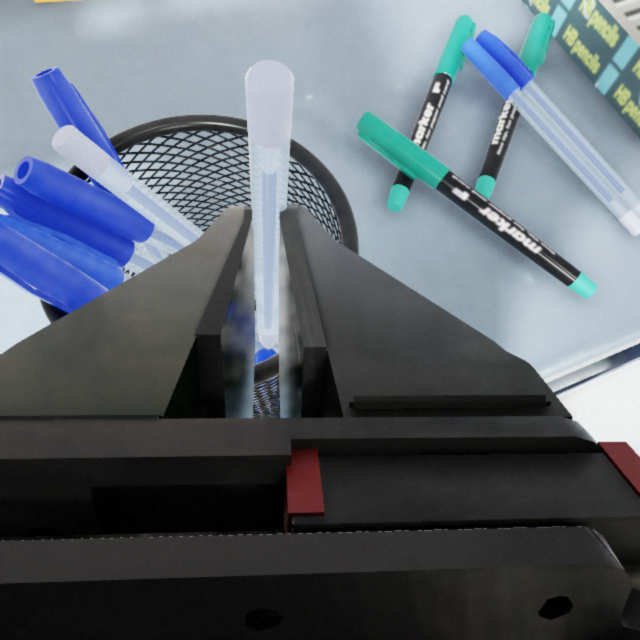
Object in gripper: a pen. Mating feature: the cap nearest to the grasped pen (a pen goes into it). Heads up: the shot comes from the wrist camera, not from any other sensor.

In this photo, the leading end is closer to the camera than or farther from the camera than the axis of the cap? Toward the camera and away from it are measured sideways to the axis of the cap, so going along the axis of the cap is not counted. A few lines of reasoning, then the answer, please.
Leading end at x=268, y=350, cap at x=266, y=359
Gap along the axis ≈ 1.9 mm
Pushed straight in, it lands at x=268, y=352
Its miss has a component of 7.4 px farther from the camera
Scale that way ≈ 2.58 px/mm
Offset = 7.4 / 2.58 = 2.9 mm
Final answer: farther

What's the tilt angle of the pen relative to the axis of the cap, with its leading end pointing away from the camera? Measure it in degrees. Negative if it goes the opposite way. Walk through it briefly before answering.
If it were straight, the pen would be seen about 19° from end-on
It's seen about 19° from end-on
Its back end leans 19 - 19 = 0°
Final answer: 0
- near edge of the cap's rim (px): x=266, y=369
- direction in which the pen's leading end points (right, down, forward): [-0.09, 0.38, 0.92]
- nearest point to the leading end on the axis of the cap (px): x=266, y=358
